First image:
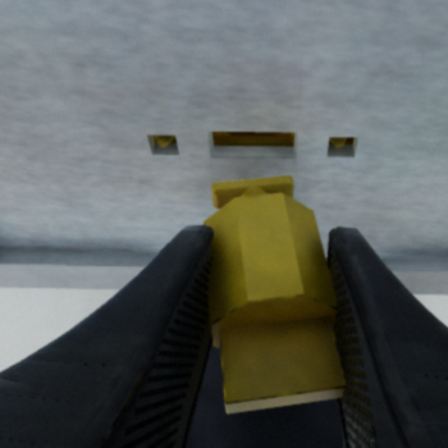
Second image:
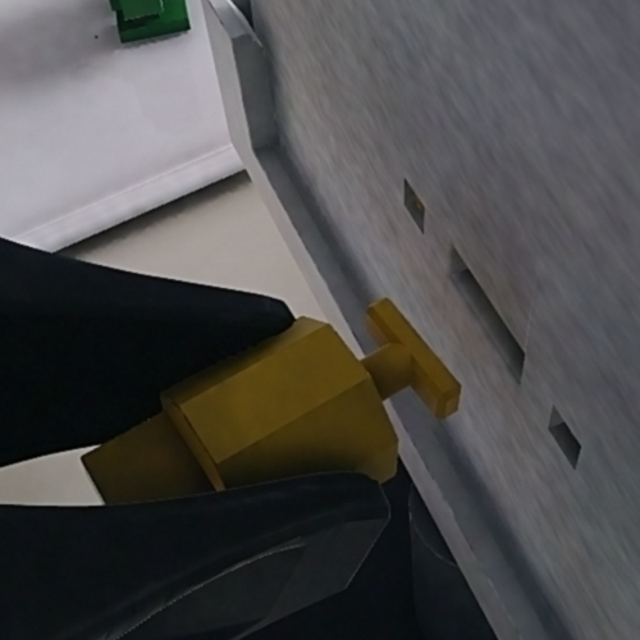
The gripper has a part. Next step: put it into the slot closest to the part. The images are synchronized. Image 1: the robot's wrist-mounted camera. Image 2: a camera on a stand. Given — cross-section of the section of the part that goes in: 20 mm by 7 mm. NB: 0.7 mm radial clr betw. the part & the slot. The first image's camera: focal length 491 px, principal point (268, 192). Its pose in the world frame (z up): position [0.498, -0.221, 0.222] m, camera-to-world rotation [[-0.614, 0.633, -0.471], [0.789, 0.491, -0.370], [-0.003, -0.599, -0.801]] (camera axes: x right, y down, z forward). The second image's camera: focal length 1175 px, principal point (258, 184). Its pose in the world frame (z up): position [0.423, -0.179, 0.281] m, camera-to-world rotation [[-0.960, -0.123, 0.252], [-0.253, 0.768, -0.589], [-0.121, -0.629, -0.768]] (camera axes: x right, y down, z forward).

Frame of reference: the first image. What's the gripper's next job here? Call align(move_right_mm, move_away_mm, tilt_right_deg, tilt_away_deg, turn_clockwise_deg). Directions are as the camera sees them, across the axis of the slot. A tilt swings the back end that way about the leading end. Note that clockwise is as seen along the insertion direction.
align(-0.4, -3.8, -9, 2, -1)
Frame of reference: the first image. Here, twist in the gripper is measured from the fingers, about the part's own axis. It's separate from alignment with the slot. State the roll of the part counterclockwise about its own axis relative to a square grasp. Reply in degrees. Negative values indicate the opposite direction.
-1.5
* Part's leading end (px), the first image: (251, 185)
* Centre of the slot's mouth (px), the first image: (252, 146)
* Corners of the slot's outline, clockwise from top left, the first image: (209, 133), (295, 134), (293, 158), (212, 157)
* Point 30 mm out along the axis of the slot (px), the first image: (247, 244)
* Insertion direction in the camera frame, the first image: [0.02, -0.78, 0.63]
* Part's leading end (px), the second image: (424, 350)
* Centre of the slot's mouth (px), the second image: (483, 312)
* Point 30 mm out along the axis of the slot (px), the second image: (301, 385)
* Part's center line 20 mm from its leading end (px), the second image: (313, 413)
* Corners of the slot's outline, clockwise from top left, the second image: (450, 243), (521, 352), (516, 383), (448, 276)
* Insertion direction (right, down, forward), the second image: [0.92, -0.34, 0.18]
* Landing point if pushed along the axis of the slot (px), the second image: (481, 326)
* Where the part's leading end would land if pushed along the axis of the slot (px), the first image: (253, 156)
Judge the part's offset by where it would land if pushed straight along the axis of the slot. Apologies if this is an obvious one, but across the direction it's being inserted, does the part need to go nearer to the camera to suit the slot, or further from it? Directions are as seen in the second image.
nearer
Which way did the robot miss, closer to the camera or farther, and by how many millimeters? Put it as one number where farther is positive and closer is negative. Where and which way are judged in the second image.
+3.3 mm
